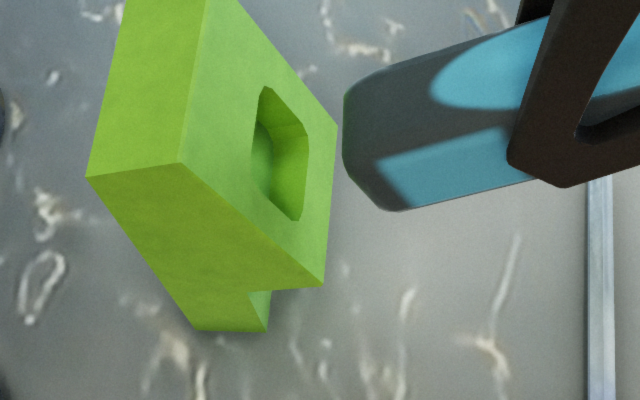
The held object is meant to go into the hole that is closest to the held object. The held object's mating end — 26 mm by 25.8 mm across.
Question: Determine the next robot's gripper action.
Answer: Swing the held object's tail end 7° toward the bottom of the picture, pivoting on its leading end. Roll it 4° anticlockwise, as seen from its tail end. Shift the held object 2.0 mm toward the top of the picture and 1.3 mm toward the viewer. Then slide it straight in.

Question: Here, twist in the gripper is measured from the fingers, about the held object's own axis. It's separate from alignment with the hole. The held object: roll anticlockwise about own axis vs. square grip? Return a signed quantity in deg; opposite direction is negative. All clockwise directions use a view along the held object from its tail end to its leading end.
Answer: 12

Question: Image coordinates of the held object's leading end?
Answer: [358, 151]

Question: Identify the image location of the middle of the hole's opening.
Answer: [281, 154]

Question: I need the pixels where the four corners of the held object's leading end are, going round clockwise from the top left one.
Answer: [338, 85], [379, 136], [379, 217], [335, 170]

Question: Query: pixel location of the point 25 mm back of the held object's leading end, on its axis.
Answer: [461, 122]

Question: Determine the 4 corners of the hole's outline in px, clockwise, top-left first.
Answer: [261, 76], [311, 133], [300, 229], [247, 179]

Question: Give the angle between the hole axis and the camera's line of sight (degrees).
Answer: 64

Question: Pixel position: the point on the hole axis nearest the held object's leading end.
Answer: [355, 143]

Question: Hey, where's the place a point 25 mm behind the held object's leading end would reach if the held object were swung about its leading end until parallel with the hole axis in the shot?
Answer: [464, 136]
